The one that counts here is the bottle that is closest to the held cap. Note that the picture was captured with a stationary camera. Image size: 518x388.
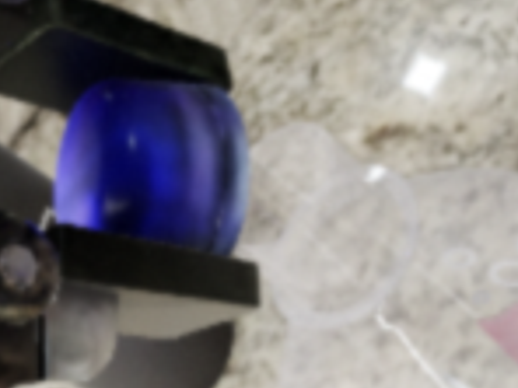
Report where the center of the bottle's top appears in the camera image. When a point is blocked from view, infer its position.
[273, 187]
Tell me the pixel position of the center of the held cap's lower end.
[201, 184]
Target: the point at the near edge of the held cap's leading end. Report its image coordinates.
[244, 224]
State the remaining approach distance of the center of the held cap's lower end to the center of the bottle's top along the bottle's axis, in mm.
12.8 mm
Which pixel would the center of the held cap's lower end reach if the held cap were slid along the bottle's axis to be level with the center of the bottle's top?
[251, 223]
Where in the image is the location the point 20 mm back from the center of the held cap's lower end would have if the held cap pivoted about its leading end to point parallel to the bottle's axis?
[111, 115]
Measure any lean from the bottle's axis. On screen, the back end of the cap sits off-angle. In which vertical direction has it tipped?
Down
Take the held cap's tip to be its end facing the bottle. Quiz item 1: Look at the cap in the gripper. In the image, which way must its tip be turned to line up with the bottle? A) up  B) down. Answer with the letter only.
B
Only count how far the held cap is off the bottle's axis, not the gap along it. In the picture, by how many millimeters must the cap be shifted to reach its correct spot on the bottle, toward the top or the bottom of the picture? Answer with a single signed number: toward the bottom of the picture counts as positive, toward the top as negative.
-6.9 mm
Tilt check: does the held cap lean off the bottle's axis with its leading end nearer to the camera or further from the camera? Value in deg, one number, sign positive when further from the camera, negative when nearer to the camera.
-2
